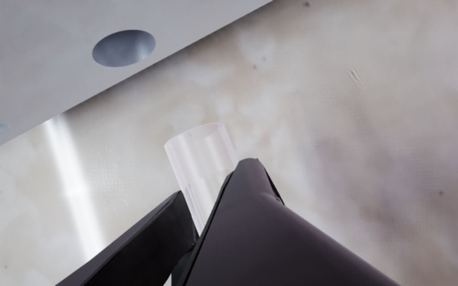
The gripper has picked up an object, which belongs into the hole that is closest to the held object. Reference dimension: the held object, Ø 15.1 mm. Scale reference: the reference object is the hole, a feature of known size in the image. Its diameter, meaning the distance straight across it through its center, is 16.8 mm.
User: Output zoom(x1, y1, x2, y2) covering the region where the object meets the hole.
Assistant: zoom(30, 10, 300, 280)
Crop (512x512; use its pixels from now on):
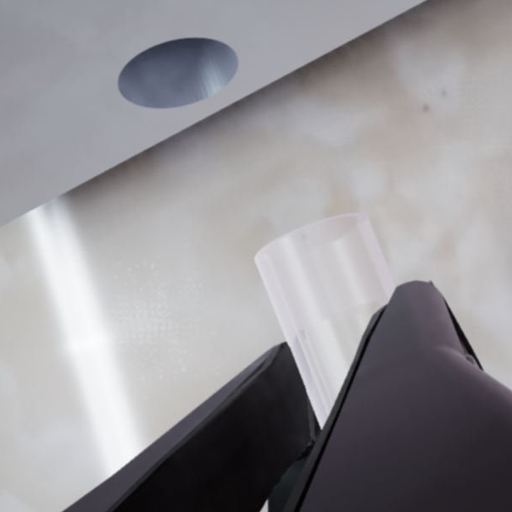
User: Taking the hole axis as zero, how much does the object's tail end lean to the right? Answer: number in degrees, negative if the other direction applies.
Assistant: 1
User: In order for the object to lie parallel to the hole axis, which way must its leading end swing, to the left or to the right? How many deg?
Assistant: Right, 1°
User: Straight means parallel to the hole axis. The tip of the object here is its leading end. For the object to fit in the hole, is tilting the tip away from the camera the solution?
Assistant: Yes
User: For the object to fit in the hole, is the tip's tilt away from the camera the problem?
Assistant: No
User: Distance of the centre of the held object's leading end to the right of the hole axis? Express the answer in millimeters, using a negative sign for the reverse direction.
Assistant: 9.2
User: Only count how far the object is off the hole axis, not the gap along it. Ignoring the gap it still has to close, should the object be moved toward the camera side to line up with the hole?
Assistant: No
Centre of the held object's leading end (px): [311, 237]
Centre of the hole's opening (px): [179, 75]
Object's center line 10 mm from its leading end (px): [340, 311]
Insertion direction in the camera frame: [-0.35, -0.91, 0.23]
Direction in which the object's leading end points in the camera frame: [-0.37, -0.91, 0.16]
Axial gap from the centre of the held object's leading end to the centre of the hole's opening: 29.8 mm
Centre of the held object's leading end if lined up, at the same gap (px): [245, 270]
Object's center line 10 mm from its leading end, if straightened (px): [338, 311]
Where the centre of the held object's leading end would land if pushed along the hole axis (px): [239, 39]
